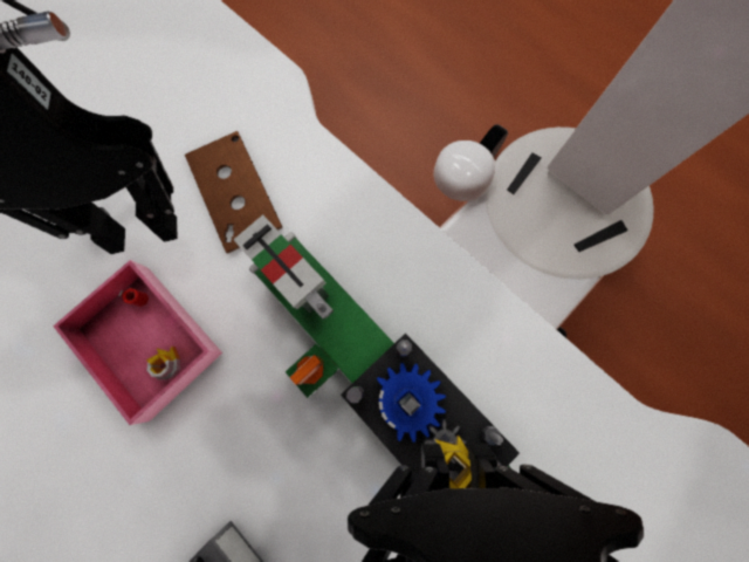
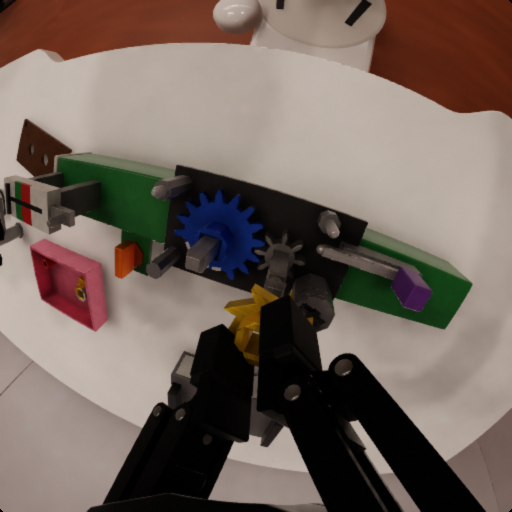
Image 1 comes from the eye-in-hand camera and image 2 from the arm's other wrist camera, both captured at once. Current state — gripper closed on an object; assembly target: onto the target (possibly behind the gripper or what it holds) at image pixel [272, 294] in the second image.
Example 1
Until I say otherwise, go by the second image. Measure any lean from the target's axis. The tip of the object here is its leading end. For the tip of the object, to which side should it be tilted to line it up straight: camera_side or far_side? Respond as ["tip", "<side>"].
["tip", "camera_side"]
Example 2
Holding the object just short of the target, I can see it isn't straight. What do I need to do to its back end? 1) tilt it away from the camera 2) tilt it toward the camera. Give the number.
1
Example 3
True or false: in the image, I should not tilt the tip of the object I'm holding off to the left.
False
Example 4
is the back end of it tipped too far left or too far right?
left
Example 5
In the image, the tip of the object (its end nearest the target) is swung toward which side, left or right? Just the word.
right
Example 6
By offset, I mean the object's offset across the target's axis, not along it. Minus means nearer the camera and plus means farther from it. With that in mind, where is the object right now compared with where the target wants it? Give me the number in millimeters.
+5.8 mm
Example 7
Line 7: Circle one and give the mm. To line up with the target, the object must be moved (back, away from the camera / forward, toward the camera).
Forward, toward the camera, 5.8 mm
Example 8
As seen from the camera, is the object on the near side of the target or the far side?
far
